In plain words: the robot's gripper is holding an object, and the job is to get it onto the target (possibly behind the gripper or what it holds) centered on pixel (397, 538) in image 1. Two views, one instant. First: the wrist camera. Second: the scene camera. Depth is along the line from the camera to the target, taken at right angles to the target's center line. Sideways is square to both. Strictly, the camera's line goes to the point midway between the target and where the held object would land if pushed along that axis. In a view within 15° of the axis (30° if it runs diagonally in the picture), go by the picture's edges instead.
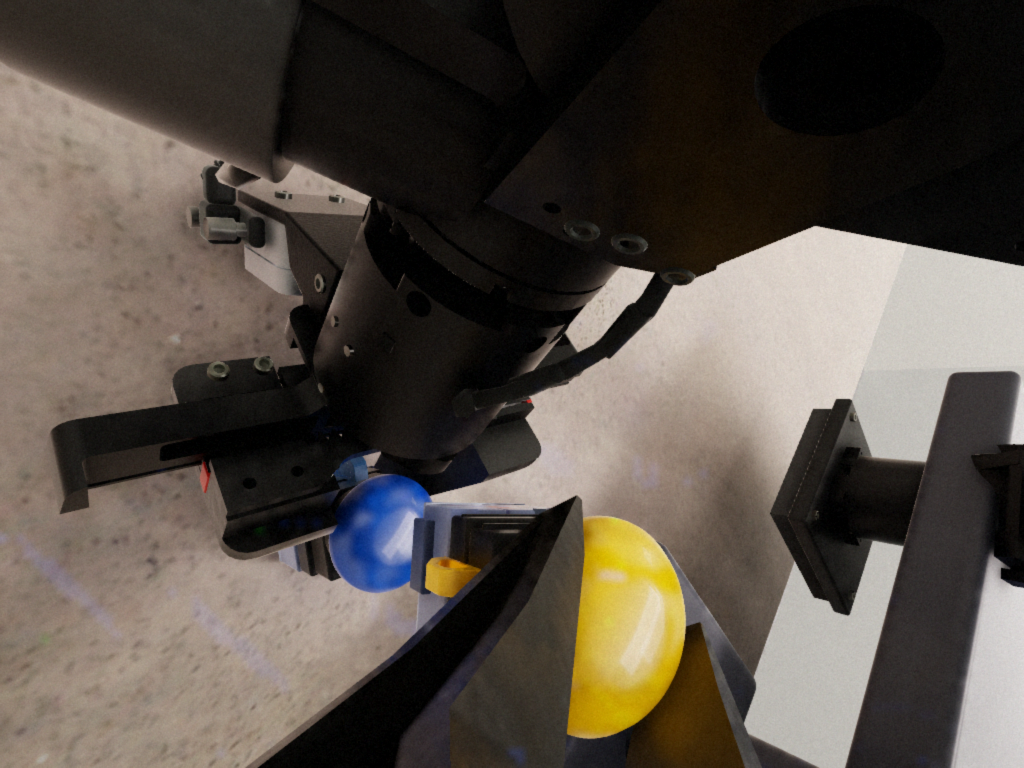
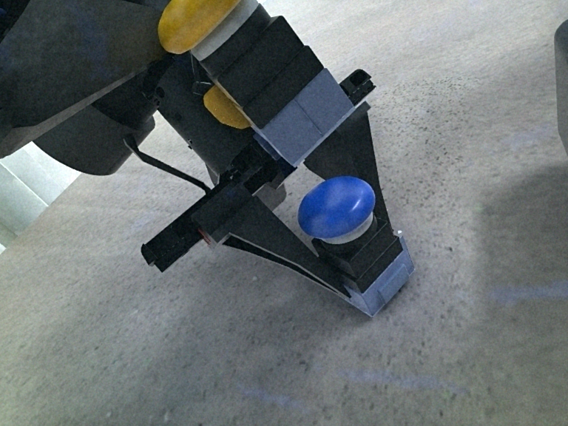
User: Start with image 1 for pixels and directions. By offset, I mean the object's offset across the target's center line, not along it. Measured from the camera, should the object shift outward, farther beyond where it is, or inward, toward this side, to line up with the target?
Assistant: Inward

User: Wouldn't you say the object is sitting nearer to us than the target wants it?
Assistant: No

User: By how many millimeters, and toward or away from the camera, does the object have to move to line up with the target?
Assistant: 4.0 mm toward the camera.

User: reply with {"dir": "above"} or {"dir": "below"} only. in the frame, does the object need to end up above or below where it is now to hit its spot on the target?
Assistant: {"dir": "above"}

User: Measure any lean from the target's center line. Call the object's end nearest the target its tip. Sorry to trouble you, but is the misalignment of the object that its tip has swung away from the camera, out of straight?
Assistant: Yes
